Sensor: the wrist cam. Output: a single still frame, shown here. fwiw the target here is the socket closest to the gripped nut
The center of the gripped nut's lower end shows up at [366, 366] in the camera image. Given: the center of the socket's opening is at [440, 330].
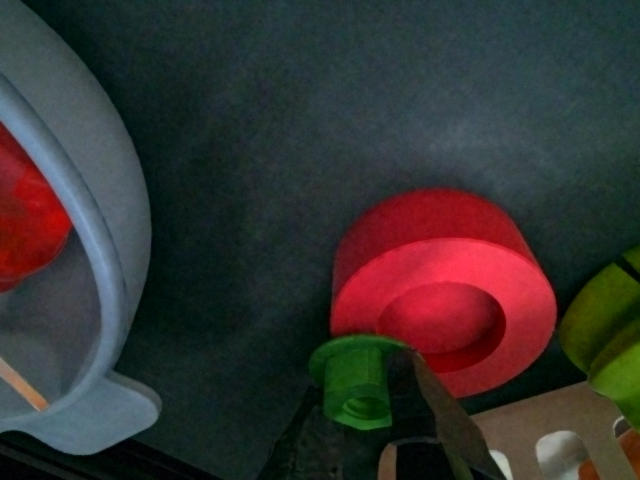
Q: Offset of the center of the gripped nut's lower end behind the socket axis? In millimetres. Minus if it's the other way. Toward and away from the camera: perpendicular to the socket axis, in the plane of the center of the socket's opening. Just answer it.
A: 9.2
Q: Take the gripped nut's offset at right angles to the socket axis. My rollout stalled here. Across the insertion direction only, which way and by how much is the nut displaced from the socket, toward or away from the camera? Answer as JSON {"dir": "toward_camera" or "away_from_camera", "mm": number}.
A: {"dir": "away_from_camera", "mm": 9.2}
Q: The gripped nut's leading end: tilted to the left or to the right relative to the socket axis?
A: Right
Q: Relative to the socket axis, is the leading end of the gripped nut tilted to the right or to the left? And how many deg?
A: Right, 2 degrees
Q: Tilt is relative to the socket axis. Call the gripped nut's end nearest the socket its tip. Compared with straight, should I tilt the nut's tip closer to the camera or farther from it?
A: Farther from the camera.
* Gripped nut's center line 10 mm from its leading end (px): [366, 398]
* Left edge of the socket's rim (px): [376, 336]
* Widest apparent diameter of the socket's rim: 130 px
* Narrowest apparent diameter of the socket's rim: 91 px
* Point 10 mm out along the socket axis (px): [446, 358]
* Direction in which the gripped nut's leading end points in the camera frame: [0.08, -0.67, 0.73]
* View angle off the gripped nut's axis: 58 degrees
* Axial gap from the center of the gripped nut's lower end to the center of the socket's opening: 2.9 mm
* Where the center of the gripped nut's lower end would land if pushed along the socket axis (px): [366, 359]
